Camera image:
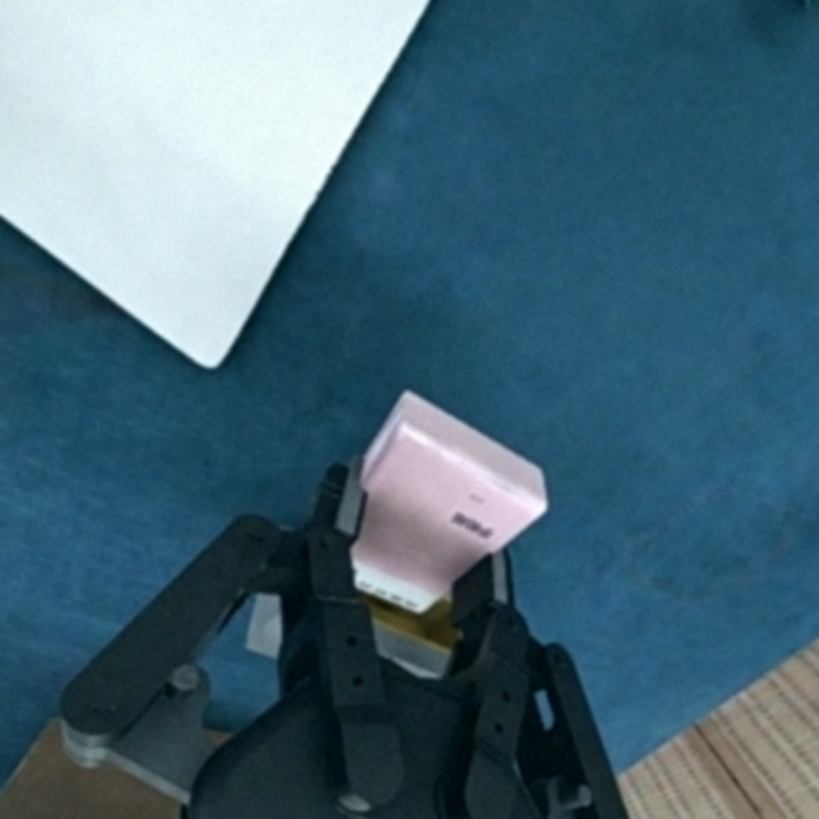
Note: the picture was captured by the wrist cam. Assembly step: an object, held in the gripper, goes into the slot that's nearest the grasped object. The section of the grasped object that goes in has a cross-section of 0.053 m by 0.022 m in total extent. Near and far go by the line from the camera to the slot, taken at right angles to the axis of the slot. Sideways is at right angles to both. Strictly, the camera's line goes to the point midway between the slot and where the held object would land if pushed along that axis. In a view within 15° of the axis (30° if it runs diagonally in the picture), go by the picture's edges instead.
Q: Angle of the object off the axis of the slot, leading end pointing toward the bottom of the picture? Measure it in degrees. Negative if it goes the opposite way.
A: 6

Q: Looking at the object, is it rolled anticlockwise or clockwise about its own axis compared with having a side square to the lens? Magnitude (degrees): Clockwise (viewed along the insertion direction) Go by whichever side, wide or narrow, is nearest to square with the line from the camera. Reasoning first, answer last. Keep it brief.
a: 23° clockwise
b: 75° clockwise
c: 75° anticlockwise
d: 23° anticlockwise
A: Across its leading end, its midline runs from (313, 550) to (421, 596)
Square to the camera, that would run from (323, 534) to (415, 613)
So it's rolled about 23° anticlockwise
Final answer: d

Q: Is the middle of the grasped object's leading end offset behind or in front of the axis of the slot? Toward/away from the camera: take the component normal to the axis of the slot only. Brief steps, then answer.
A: Leading end at (369, 574), slot at (411, 608)
Gap along the axis ≈ 3.5 mm
Pushed straight in, it lands at (365, 577)
Its miss has a component of 18.9 px toward the viewer
Scale that way ≈ 1.74 px/mm
Offset = 18.9 / 1.74 = 10.9 mm
Final answer: in front

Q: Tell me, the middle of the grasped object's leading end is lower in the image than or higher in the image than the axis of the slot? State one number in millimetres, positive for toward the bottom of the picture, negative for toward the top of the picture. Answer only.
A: -22.3
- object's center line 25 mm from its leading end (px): (399, 540)
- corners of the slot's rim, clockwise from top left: (362, 560), (461, 607), (459, 653), (352, 608)
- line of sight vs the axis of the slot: 43°
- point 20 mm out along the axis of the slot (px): (439, 589)
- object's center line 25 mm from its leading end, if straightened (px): (403, 545)
